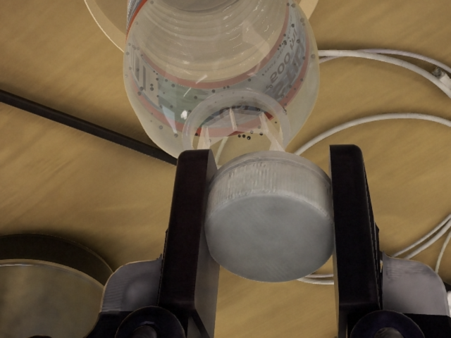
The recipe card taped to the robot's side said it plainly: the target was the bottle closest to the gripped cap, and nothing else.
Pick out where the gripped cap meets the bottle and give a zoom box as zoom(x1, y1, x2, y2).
zoom(110, 10, 380, 280)
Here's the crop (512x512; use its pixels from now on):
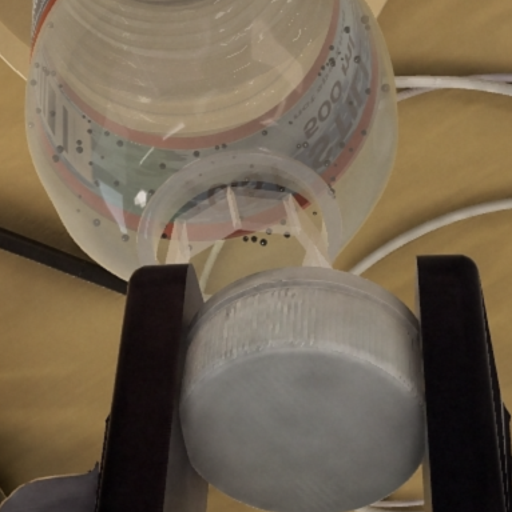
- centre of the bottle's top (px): (250, 287)
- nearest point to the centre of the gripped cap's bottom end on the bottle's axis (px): (278, 414)
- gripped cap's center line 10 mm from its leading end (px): (302, 424)
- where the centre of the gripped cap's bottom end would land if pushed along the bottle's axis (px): (271, 238)
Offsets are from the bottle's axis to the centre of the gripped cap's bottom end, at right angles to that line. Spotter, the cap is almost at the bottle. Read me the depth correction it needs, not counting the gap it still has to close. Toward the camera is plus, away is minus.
-7.5 mm
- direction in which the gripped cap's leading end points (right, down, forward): [0.10, -0.63, 0.77]
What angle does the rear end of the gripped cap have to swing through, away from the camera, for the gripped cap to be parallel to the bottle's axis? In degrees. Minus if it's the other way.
2.9
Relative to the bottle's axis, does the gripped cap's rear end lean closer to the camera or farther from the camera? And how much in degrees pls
closer, 2.9°
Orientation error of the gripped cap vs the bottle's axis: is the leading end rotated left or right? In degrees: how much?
right, 11.8°
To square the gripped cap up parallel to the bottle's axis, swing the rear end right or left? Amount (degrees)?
right, 11.8°
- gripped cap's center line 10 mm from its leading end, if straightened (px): (321, 425)
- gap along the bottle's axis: 24.7 mm
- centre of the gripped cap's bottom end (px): (305, 362)
